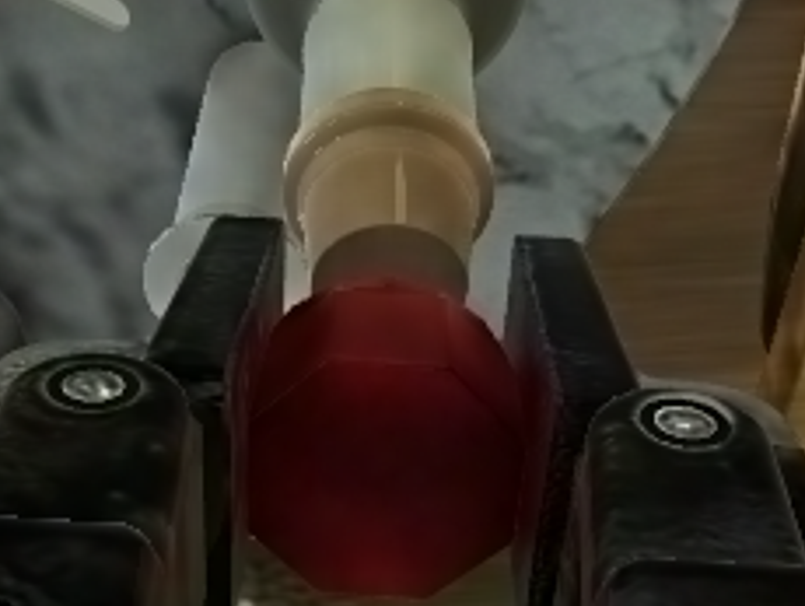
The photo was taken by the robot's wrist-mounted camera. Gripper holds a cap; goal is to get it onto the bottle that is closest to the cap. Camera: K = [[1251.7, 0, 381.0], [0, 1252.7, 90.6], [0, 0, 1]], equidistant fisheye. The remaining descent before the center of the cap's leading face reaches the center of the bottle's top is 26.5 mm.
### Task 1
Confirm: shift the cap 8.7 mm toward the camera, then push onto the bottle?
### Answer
No. That move goes the wrong way. Swing the cap's back end 14° away from the camera, pivoting on its leading end. Shift the cap 8.7 mm away from the camera. Then slide it straight on.
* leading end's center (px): (382, 397)
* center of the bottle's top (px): (389, 289)
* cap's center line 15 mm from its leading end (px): (378, 489)
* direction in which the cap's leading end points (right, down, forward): [0.02, -0.27, 0.96]
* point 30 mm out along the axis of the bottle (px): (391, 489)
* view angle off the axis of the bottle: 39°
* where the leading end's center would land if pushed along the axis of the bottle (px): (381, 226)
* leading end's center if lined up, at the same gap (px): (391, 462)
